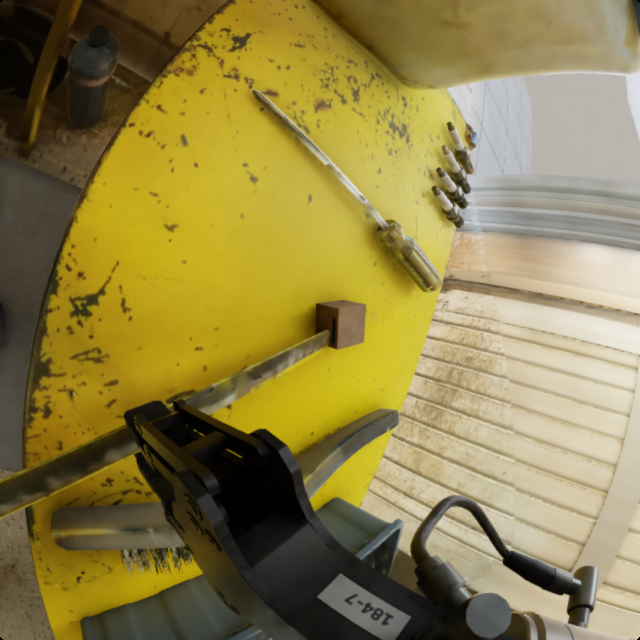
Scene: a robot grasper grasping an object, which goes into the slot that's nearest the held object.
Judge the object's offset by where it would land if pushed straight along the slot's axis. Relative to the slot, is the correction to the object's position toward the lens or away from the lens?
Toward the lens

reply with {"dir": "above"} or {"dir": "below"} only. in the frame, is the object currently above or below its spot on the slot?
{"dir": "below"}

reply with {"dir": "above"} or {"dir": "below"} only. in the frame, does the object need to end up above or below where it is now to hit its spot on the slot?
{"dir": "above"}

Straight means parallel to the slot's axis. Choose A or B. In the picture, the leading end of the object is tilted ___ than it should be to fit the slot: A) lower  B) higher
B

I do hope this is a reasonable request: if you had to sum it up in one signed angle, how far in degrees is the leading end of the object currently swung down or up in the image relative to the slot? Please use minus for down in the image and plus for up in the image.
+8°

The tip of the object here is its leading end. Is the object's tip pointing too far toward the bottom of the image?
No

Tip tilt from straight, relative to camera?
13° away from the camera.

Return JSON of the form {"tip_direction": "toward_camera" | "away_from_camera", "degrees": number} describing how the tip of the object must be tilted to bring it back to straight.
{"tip_direction": "toward_camera", "degrees": 13}

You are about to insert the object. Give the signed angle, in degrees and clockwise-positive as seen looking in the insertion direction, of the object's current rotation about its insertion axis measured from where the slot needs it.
+11°

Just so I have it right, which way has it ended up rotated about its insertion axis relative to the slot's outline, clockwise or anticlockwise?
Clockwise
